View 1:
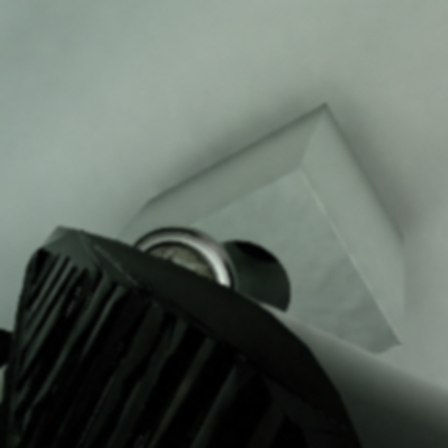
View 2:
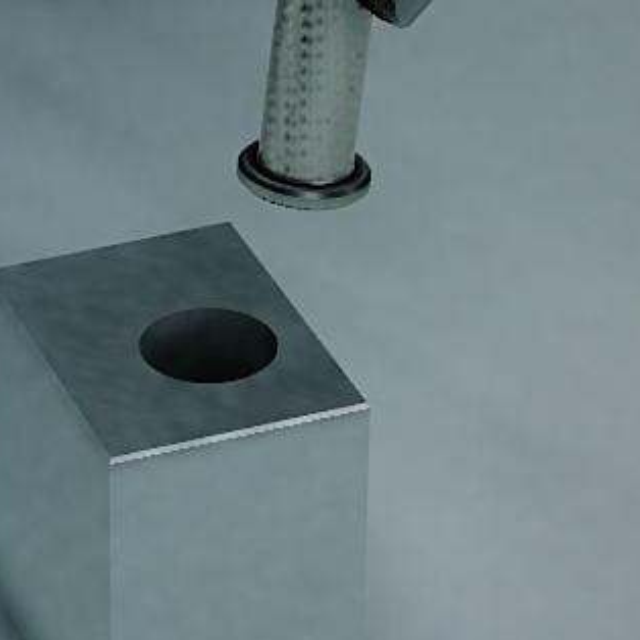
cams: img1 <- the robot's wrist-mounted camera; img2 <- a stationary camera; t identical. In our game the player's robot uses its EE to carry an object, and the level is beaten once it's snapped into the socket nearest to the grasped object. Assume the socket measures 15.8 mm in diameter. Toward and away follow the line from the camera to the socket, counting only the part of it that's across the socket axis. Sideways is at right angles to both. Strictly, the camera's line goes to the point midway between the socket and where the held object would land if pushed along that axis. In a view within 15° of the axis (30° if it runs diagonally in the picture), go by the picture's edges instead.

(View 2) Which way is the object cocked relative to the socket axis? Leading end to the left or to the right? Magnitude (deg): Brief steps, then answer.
Leading end at (303,180)
20 mm back along its center line: (323,17)
If it were straight, that would be at (305,22)
The difference has a component of 18.2 px to the right
At about 9.16 px/mm, that's 18.2 / 9.16 = 2.0 mm
Its tail end leans asin(2.0 / 20) = 6° that way, so its leading end points to the left
Answer: 6° left
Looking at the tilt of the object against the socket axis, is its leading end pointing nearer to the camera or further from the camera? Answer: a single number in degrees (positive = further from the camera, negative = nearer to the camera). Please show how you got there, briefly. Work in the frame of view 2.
If it were straight, the object would be seen about 59° from end-on
It's seen about 63° from end-on
Its tail end leans 63 - 59 = 4° further from the camera, so its leading end points nearer to the camera
Answer: -4
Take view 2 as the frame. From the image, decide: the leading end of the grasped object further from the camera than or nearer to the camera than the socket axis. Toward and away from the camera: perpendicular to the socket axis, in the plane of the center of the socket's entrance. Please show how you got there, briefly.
View 2: leading end at (303,180), socket at (208,345)
View 1: leading end at (181,280), socket at (239,288)
Let g be the gap along the axis, d the offset away from view 2's camera, and s the offset to the right in view 2
s ≈ 10.5 mm
In view 2 it looks 18.4 mm out along the axis: 0.84 g + 0.54 d - 0.01 s = 18.4
In view 1 it looks -7.1 mm across the axis (right is positive): -0.86 d - 0.51 s = -7.1
Solving: g = 20.7 mm, d = 2.0 mm
Answer: further
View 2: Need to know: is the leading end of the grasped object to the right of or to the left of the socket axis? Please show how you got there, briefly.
Leading end at (303,180), socket at (208,345)
Gap along the axis ≈ 20.7 mm
Pushed straight in, it lands at (300,336)
Its miss has a component of 91.7 px to the right
Scale that way ≈ 8.77 px/mm
Offset = 91.7 / 8.77 = 10.5 mm
Answer: right
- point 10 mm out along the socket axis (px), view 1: (226,317)
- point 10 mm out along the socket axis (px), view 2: (208,270)
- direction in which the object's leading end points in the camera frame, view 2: [-0.10, 0.86, 0.50]
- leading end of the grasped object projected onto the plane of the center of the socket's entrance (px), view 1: (215,225)
